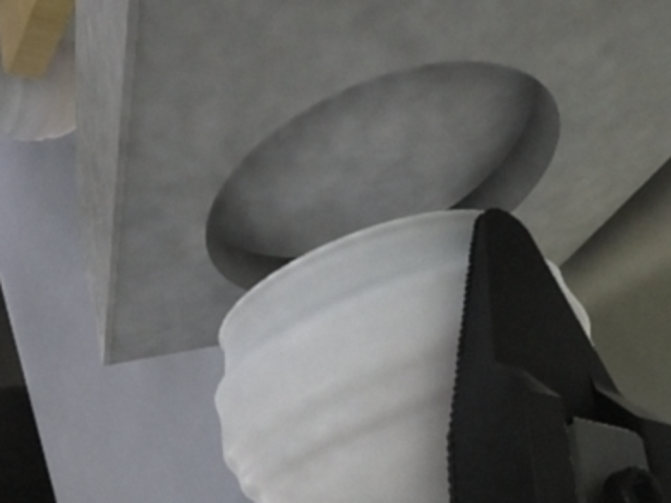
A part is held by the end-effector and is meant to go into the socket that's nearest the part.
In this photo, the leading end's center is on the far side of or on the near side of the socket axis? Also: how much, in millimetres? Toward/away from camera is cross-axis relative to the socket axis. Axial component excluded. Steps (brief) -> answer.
Leading end at [373, 292], socket at [392, 203]
Gap along the axis ≈ 11.1 mm
Pushed straight in, it lands at [352, 239]
Its miss has a component of 18.3 px to the far side
Scale that way ≈ 2.79 px/mm
Offset = 18.3 / 2.79 = 6.6 mm
So: far side, 6.6 mm

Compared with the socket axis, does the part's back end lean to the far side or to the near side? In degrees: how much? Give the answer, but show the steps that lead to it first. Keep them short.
Leading end at [373, 292]
30 mm back along its center line: [437, 459]
If it were straight, that would be at [439, 456]
The difference has a component of 2.1 px to the far side
At about 1.05 px/mm, that's 2.1 / 1.05 = 2.0 mm
Its back end leans asin(2.0 / 30) = 4° that way, so its leading end points to the near side
So: far side, 4°

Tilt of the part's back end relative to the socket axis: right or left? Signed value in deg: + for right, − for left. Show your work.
Leading end at [373, 292]
30 mm back along its center line: [437, 459]
If it were straight, that would be at [439, 456]
The difference has a component of 3.5 px left
At about 6.41 px/mm, that's 3.5 / 6.41 = 0.5 mm
Its back end leans asin(0.5 / 30) = 1° that way, so its leading end points right
So: -1

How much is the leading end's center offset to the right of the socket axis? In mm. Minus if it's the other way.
-9.0
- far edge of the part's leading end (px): [394, 330]
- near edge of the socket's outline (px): [351, 85]
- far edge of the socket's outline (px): [416, 273]
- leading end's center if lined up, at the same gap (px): [416, 256]
